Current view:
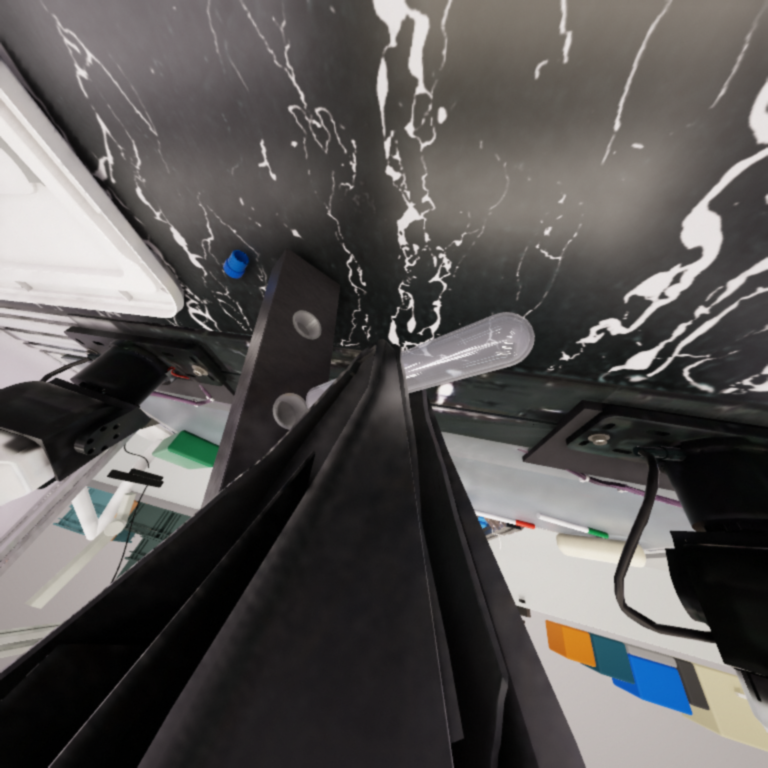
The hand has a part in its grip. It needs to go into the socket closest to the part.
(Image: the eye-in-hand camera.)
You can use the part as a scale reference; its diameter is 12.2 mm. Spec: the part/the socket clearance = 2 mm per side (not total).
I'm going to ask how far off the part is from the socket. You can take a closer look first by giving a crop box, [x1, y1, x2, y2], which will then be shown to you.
[230, 340, 350, 460]
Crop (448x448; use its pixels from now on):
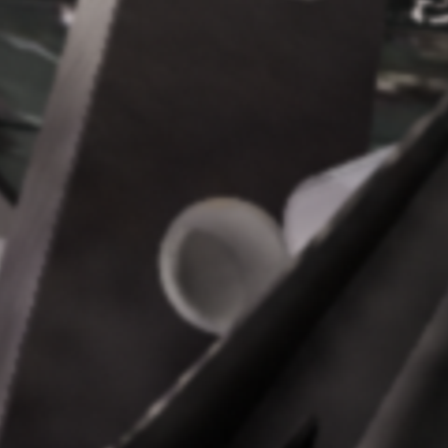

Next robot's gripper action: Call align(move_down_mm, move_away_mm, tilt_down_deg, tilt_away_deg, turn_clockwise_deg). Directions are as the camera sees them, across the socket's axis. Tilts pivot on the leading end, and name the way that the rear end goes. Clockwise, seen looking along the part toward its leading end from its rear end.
align(-1.2, 4.1, -3, 0, 0)

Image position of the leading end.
(334, 228)

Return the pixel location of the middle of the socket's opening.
(231, 265)

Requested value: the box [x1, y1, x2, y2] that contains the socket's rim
[170, 207, 286, 325]

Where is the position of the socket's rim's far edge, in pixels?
(280, 243)

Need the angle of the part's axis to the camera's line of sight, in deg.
35

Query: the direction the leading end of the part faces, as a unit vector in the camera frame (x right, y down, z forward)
[-0.74, 0.23, 0.63]

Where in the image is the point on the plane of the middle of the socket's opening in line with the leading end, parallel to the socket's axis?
(208, 285)

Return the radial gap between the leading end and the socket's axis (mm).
4.2
